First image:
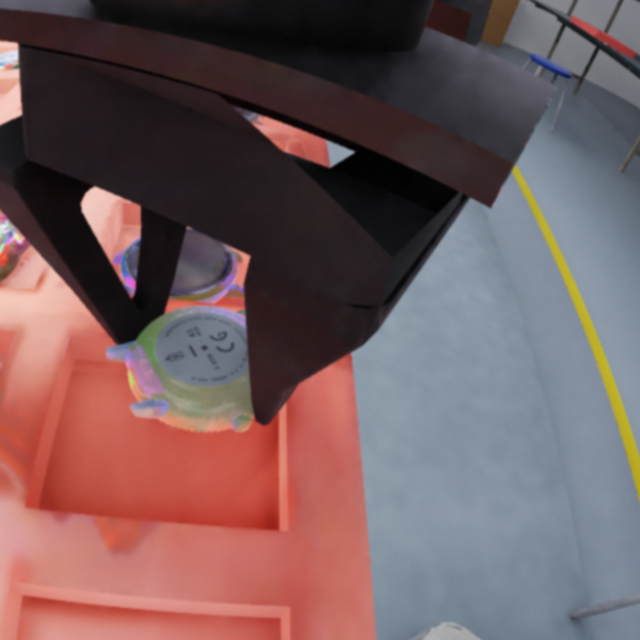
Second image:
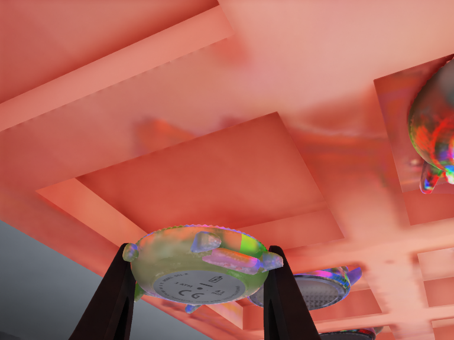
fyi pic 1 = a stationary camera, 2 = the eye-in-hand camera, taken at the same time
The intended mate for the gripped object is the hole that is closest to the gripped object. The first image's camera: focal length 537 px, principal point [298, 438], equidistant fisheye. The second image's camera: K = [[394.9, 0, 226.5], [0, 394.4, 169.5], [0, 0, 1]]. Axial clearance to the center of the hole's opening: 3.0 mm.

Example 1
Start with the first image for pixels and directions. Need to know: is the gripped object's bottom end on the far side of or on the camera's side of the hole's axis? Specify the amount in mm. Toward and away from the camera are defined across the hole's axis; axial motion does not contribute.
16 mm to the far side

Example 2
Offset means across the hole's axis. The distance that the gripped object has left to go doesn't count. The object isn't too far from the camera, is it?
Yes, it is.

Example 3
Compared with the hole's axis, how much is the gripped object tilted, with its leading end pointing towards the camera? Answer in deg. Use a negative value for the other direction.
+0.8

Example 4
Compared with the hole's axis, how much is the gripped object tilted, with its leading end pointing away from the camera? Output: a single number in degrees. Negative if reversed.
-0.8

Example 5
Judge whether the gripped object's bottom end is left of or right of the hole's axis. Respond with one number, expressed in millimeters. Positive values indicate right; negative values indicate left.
+10

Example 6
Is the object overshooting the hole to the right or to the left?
right

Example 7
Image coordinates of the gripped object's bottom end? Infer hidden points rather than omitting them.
[203, 373]

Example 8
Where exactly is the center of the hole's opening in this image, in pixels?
[165, 423]

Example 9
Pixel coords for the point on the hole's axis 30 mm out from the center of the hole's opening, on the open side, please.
[166, 349]

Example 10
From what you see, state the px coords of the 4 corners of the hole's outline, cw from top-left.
[70, 334], [286, 356], [289, 532], [23, 508]

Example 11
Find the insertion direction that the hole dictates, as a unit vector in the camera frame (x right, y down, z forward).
[-0.21, 0.54, 0.82]

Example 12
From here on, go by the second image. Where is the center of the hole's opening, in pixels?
[201, 215]

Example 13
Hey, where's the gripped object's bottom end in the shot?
[201, 254]

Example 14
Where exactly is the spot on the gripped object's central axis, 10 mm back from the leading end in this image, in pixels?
[199, 285]

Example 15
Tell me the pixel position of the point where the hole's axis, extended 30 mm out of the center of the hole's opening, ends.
[193, 325]

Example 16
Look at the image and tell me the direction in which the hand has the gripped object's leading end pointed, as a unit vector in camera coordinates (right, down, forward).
[0.00, -0.80, 0.61]

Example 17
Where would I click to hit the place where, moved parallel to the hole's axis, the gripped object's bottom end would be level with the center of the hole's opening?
[201, 245]

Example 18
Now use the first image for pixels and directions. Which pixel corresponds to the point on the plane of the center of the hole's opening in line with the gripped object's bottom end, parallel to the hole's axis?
[202, 380]

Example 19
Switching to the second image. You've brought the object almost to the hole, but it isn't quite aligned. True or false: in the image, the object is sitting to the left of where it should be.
False

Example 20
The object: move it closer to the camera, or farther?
Closer

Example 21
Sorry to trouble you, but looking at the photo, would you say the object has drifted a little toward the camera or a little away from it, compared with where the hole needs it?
away
